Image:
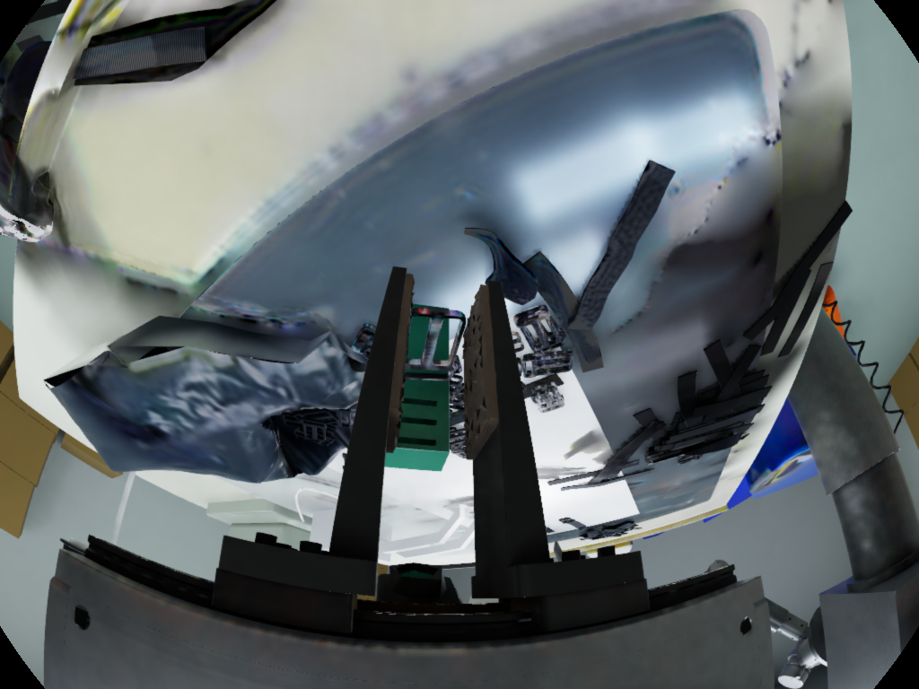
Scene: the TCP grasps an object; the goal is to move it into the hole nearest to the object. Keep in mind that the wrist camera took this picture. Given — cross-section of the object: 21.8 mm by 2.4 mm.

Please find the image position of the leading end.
(423, 378)
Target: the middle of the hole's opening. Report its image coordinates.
(412, 420)
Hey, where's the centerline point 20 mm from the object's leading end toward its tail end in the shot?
(430, 344)
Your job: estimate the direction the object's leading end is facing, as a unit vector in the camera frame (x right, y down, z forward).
[-0.20, 0.65, 0.73]
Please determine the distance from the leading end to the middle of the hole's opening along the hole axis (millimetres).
33.9
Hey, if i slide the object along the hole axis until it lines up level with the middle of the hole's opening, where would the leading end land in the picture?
(414, 420)
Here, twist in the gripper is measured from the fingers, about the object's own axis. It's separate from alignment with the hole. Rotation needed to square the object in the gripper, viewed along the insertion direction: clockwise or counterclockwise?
Clockwise
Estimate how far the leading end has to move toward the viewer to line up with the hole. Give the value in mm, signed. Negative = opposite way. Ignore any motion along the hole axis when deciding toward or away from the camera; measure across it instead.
+0.3
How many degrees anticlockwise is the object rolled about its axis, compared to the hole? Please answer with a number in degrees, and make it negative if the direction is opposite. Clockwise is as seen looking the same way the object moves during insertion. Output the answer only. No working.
+5
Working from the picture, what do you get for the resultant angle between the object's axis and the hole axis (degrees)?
1
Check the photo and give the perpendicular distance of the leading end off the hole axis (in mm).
0.9
